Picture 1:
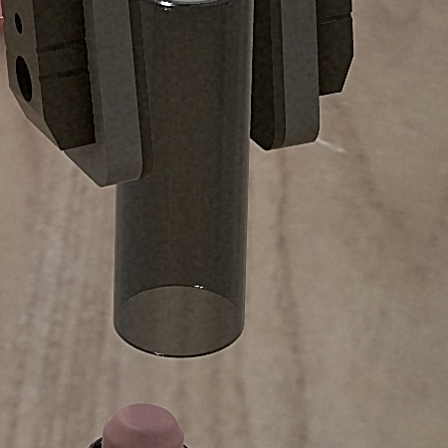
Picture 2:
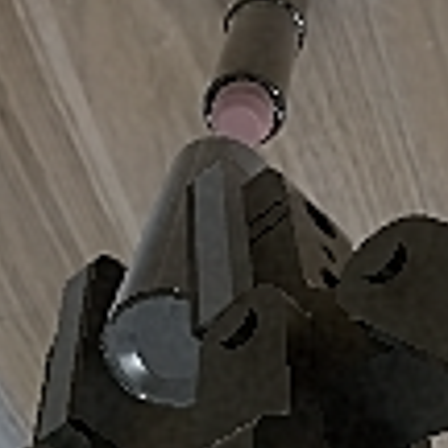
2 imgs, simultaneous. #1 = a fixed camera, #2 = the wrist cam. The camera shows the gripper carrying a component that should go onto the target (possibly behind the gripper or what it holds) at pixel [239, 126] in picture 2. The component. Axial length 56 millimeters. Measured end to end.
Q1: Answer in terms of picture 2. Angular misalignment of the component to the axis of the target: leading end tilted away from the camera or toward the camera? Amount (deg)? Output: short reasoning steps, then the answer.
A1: Leading end at (219, 185)
50 mm back along its center line: (179, 328)
If it were straight, that would be at (173, 365)
The difference has a component of 35.3 px toward the camera
At about 5.63 px/mm, that's 35.3 / 5.63 = 6.3 mm
Its tail end leans asin(6.3 / 50) = 7° that way, so its leading end points away from the camera
Answer: 7 degrees away
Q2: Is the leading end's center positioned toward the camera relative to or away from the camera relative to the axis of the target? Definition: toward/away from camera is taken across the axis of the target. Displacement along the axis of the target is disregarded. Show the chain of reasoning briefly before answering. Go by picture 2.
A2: Picture 2: leading end at (219, 185), target at (239, 126)
Picture 1: leading end at (178, 321), target at (145, 415)
Let g be the gap along the axis, d the offset away from picture 2's camera, and s the offset to the right in picture 2
s ≈ -0.7 mm
In picture 2 it looks 11.0 mm out along the axis: 0.46 g + 0.89 d = 11.0
In picture 1 it looks 13.6 mm out along the axis: 0.88 g + 0.41 d + 0.25 s = 13.6
Solving: g = 13.0 mm, d = 5.6 mm
Answer: away
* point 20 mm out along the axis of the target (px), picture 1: (156, 290)
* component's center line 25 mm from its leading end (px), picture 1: (182, 171)
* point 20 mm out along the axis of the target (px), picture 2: (225, 178)
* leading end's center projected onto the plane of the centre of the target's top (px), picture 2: (228, 151)
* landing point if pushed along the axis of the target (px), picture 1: (171, 402)
